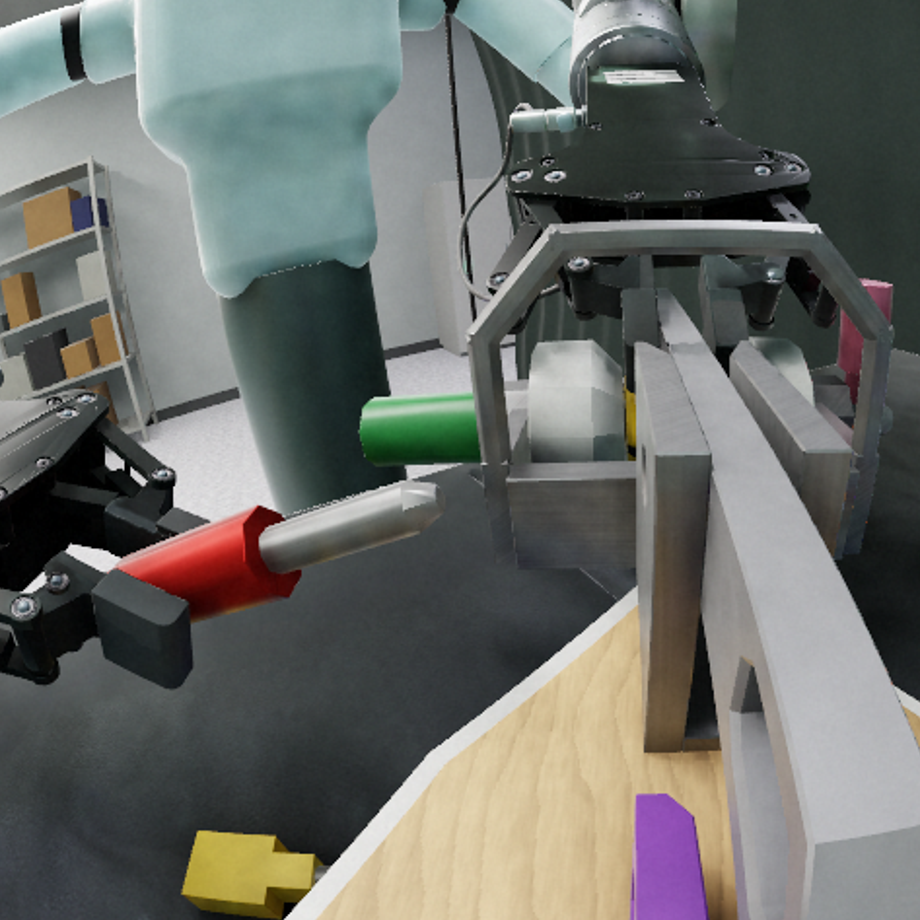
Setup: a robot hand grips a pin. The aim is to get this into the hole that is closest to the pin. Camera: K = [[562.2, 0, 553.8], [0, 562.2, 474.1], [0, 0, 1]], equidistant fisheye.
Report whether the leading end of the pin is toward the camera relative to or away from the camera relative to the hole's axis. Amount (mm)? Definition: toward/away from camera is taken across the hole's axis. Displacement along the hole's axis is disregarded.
Can't tell exactly from this view: probably between 5.0 mm toward and 22.0 mm away. A closer look or another angle would help.
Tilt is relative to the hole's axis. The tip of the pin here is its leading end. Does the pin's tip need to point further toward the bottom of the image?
Yes
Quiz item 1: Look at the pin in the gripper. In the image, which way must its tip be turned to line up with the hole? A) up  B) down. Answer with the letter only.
B
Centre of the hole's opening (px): (645, 480)
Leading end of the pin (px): (441, 497)
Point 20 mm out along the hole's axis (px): (508, 484)
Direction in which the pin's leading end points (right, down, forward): [0.95, -0.29, -0.12]
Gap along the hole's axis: 30.9 mm
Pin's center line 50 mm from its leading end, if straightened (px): (198, 500)
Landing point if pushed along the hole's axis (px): (645, 493)
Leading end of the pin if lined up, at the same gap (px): (438, 485)
